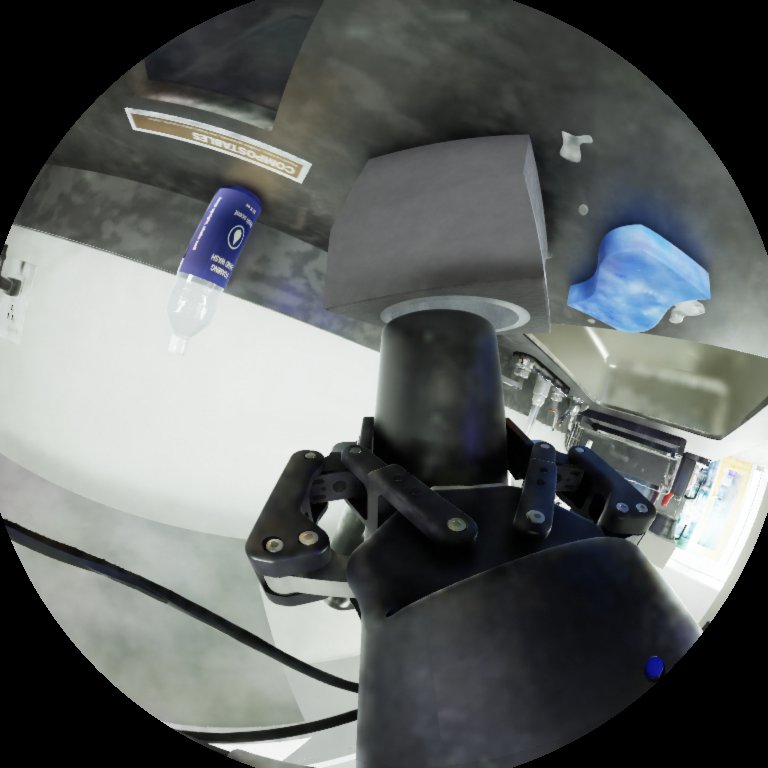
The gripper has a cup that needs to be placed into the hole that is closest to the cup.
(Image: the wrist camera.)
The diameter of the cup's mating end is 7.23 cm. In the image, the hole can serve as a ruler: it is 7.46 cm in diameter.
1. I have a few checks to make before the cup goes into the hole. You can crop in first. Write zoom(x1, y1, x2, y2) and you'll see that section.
zoom(210, 260, 520, 570)
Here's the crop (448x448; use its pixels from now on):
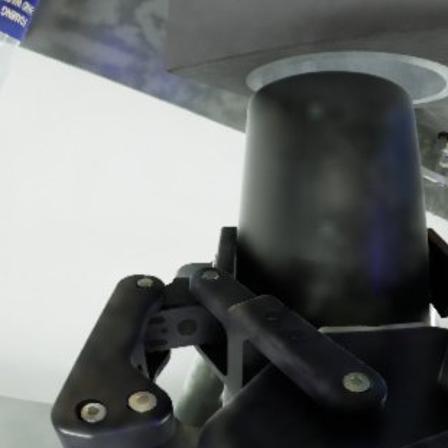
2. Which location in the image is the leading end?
(330,102)
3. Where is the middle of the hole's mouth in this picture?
(354,86)
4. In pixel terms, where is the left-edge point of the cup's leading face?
(251,105)
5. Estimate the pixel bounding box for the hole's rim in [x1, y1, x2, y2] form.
[262, 57, 446, 104]
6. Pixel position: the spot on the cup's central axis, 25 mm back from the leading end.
(331,160)
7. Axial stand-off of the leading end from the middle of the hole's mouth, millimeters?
5.2 mm
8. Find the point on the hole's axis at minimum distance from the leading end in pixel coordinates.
(354,98)
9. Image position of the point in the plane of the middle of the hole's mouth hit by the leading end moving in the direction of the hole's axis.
(330,90)
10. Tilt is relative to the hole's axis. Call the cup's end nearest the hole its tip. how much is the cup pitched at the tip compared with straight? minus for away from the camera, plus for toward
-9°
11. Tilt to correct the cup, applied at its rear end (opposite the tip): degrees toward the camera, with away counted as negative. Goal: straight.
-9°
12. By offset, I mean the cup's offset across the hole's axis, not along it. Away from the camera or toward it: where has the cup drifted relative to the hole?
Away from it
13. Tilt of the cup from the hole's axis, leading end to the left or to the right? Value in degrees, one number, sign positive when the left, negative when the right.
+2
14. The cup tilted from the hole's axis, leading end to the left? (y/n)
Yes
